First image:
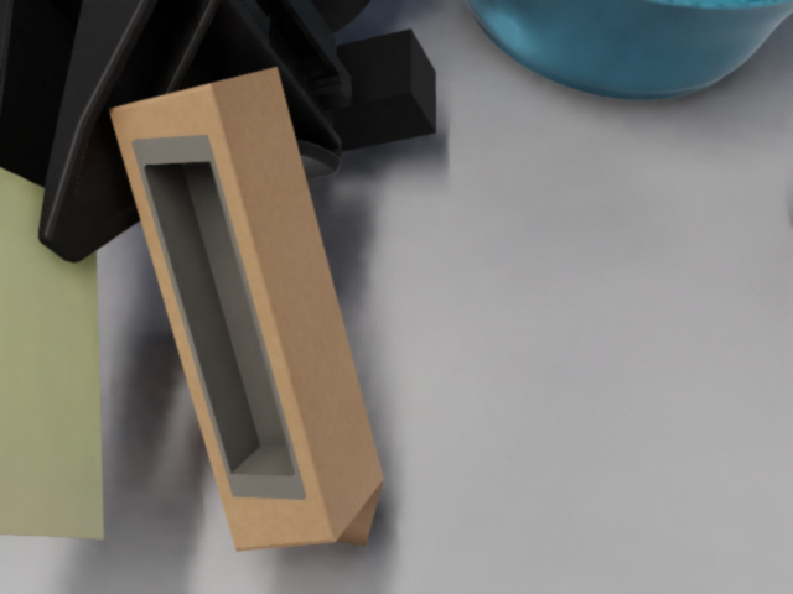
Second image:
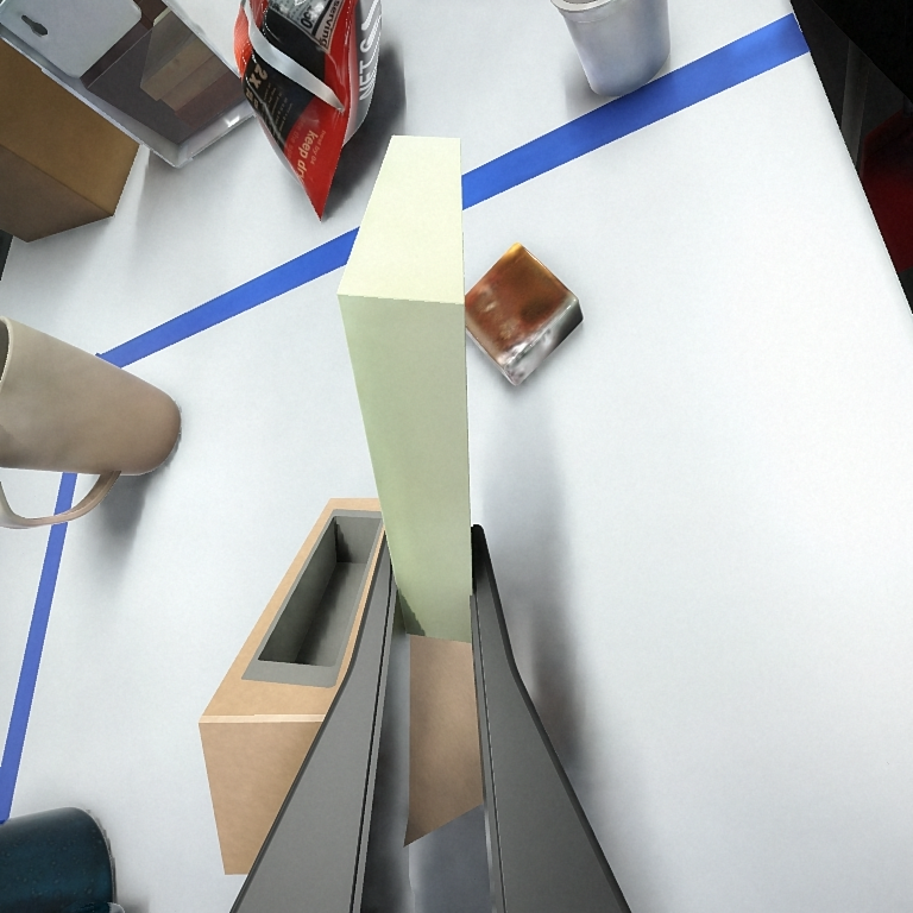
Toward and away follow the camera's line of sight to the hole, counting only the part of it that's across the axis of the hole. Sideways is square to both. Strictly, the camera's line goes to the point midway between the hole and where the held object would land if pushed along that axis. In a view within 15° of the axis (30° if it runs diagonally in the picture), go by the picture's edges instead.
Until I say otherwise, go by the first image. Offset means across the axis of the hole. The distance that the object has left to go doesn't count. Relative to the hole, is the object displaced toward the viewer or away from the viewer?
Away from the viewer
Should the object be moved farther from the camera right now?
No
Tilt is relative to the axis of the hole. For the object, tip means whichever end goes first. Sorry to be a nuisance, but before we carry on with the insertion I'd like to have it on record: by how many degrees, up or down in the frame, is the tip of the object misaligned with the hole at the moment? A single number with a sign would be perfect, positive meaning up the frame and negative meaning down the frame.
-24.2°
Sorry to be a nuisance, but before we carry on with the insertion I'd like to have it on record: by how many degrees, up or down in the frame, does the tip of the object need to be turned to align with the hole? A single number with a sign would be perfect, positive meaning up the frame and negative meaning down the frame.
+24.2°
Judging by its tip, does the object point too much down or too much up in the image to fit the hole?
down
